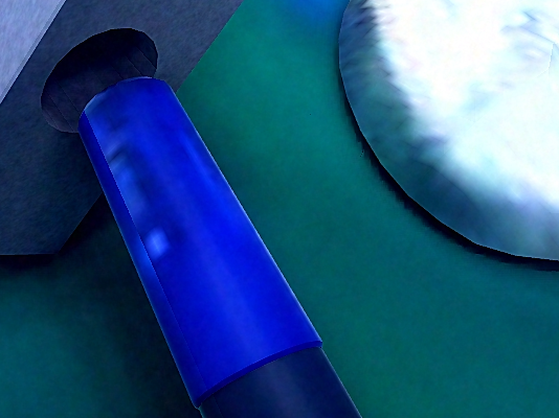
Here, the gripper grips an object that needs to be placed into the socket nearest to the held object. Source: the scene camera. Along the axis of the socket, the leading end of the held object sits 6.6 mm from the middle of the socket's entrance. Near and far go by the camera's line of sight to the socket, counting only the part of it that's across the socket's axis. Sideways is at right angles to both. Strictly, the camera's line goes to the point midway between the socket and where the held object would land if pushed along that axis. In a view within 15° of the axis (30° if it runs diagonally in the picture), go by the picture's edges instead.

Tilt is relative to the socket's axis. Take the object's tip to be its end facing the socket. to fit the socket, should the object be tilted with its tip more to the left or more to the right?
left
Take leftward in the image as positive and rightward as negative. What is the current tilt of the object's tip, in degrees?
-10°
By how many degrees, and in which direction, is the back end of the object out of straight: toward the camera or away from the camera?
4°, away from the camera
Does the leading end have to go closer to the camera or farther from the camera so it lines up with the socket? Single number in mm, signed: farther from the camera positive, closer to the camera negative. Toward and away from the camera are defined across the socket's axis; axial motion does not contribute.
0.1
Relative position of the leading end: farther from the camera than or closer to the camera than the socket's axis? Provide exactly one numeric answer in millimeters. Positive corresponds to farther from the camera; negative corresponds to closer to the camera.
-0.1
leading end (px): (122, 106)
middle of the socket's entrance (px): (101, 82)
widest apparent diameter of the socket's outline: 133 px
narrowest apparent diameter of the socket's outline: 82 px
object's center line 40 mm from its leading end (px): (249, 358)
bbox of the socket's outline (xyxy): [41, 28, 157, 132]
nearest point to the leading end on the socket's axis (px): (120, 108)
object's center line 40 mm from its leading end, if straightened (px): (292, 323)
